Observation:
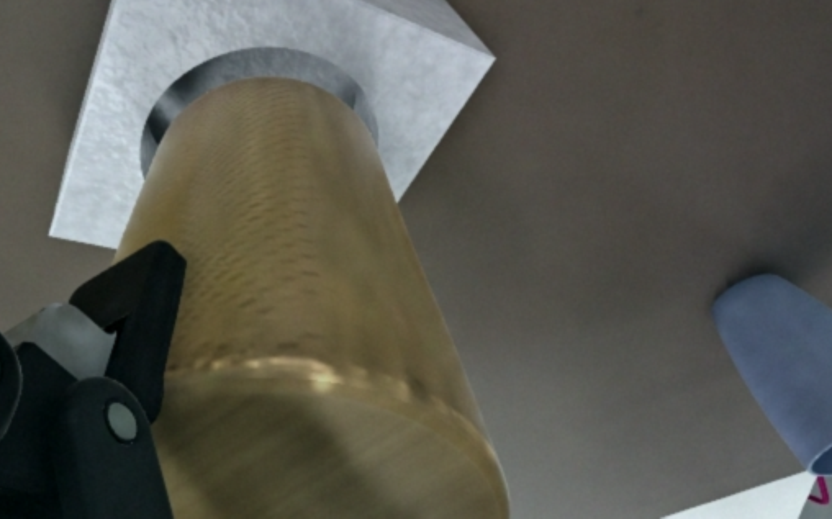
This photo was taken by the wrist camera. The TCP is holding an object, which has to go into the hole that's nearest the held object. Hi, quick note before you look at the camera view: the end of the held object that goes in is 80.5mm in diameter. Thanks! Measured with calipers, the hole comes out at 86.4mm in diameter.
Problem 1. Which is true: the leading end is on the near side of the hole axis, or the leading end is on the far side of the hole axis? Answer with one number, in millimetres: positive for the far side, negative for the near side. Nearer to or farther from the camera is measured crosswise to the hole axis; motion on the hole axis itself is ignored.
4.7
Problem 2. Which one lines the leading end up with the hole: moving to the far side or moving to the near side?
Near side
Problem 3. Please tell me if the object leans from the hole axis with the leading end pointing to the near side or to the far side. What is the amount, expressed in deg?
Far side, 12°
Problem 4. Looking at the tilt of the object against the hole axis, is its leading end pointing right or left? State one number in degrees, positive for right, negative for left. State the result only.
5
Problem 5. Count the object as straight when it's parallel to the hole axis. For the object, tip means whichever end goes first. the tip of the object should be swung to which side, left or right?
left
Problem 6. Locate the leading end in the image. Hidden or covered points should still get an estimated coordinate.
[268, 185]
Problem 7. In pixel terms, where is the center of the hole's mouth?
[262, 157]
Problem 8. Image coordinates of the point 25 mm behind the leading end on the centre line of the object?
[268, 221]
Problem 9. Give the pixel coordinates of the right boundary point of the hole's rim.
[379, 136]
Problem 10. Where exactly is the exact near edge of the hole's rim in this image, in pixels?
[242, 48]
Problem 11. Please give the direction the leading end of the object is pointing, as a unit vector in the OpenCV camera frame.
[-0.07, -0.47, 0.88]
